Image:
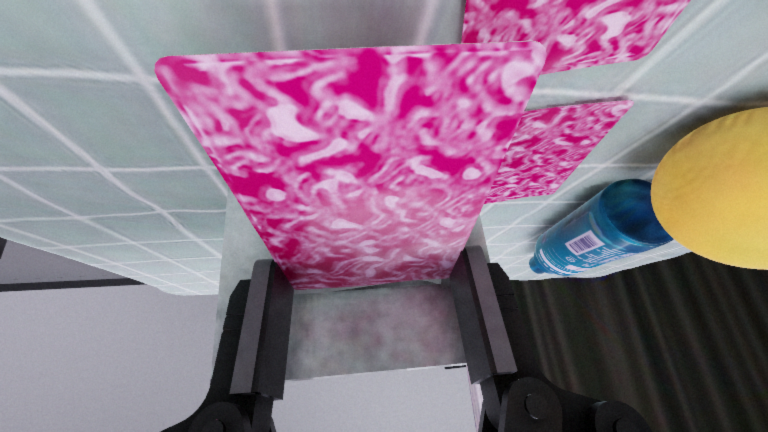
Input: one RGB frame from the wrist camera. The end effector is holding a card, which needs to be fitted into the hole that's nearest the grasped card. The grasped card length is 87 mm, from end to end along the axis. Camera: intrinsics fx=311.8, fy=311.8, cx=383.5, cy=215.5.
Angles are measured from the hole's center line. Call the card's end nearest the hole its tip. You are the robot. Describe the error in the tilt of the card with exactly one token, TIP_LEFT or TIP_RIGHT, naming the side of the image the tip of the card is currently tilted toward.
TIP_LEFT

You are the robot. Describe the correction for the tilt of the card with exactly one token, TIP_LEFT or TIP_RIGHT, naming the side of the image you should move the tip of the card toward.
TIP_RIGHT

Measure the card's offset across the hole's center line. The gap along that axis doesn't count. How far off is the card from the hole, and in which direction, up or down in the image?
1.3 mm down

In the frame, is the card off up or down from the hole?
down

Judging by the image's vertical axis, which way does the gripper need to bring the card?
Up

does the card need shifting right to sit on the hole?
no

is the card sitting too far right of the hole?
yes

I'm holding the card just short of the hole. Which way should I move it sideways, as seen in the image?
Left.

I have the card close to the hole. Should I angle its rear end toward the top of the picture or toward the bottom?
Bottom
